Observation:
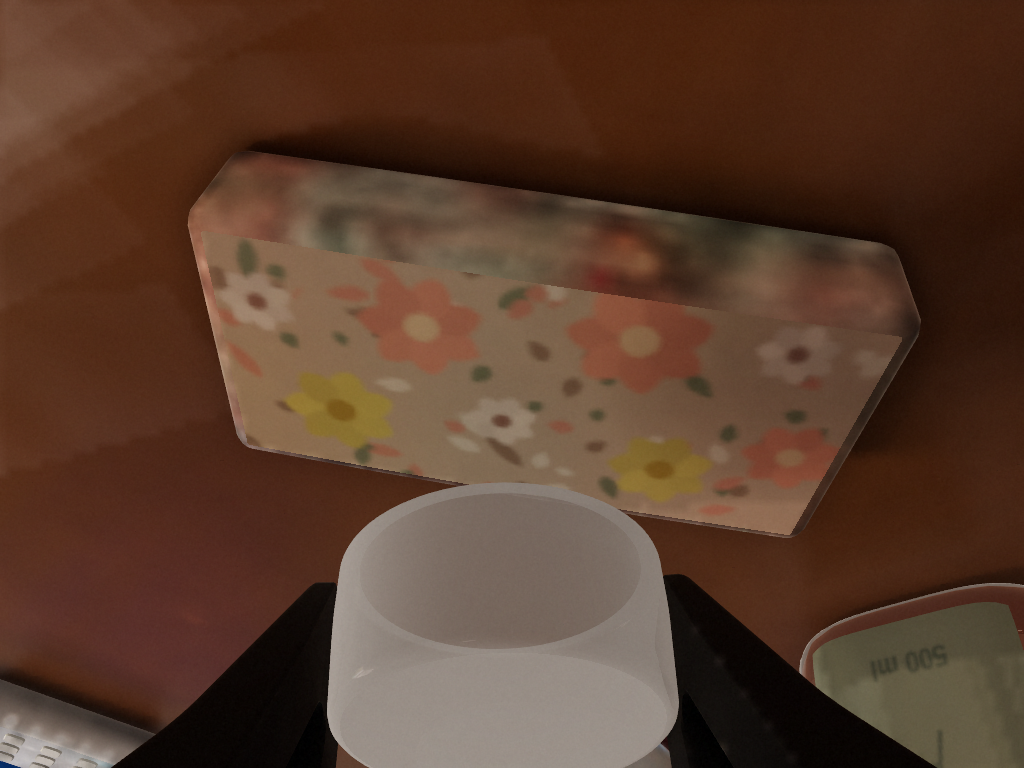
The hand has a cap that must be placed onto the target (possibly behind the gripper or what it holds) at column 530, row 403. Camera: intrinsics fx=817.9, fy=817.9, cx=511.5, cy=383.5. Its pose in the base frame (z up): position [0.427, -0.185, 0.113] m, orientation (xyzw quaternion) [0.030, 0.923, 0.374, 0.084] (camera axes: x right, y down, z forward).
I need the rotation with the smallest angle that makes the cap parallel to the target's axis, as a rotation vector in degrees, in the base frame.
[1, 9, 0]

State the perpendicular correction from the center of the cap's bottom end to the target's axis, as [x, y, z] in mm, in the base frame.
[-0.7, -2.4, 0.0]

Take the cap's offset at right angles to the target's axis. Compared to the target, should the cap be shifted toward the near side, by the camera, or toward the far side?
Toward the near side, 2 mm.

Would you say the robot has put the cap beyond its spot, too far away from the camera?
Yes

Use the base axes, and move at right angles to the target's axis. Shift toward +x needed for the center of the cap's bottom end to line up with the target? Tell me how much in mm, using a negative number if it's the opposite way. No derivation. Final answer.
-1

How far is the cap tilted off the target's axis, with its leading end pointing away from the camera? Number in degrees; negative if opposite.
1

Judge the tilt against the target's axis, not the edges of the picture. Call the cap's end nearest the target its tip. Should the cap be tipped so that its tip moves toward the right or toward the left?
Its tip should move toward the right.

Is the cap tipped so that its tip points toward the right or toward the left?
Its tip points toward the left.
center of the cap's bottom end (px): (500, 580)
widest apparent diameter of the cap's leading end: 320 px
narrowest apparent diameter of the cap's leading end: 176 px
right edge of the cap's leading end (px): (656, 584)
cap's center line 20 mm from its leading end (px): (504, 724)
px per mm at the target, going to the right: 6.1
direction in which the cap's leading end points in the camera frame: [-0.03, -0.70, 0.72]
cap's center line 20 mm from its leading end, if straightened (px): (477, 723)
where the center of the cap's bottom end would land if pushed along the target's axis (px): (528, 413)
